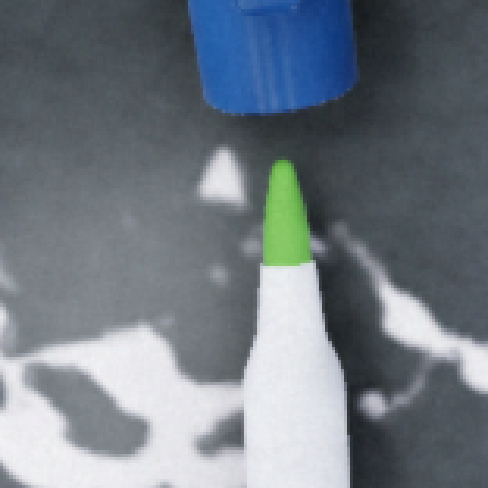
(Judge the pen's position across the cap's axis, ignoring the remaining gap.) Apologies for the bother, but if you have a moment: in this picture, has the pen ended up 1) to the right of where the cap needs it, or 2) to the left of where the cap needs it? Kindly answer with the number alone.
2
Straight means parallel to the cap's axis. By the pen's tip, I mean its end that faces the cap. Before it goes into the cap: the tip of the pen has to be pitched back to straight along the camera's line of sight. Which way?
Toward the lens
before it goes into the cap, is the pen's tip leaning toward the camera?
no
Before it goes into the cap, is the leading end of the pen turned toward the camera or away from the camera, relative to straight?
away
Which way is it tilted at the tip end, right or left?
right
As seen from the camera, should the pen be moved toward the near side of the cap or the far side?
near
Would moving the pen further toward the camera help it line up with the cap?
Yes
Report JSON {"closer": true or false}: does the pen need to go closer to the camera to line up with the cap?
{"closer": true}
